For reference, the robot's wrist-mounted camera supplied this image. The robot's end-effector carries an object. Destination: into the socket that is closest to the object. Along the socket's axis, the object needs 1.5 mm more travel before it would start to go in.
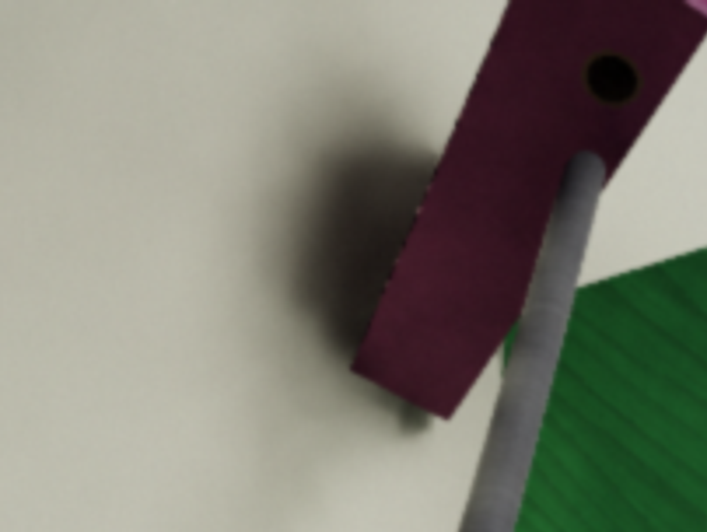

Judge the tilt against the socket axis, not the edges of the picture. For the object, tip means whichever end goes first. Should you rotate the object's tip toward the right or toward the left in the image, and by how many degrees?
Toward the right, 4°
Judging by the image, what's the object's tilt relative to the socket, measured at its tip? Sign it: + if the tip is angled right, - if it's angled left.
-4°
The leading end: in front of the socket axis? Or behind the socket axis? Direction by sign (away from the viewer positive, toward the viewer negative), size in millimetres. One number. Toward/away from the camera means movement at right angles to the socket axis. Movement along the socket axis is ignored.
+9
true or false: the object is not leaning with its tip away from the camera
false
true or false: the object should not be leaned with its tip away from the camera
true
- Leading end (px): (587, 164)
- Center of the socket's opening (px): (611, 79)
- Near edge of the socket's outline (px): (620, 58)
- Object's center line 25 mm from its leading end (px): (547, 305)
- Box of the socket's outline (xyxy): [586, 55, 636, 102]
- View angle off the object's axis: 28°
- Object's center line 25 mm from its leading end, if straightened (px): (504, 363)
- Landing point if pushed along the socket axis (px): (591, 152)
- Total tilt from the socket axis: 21°
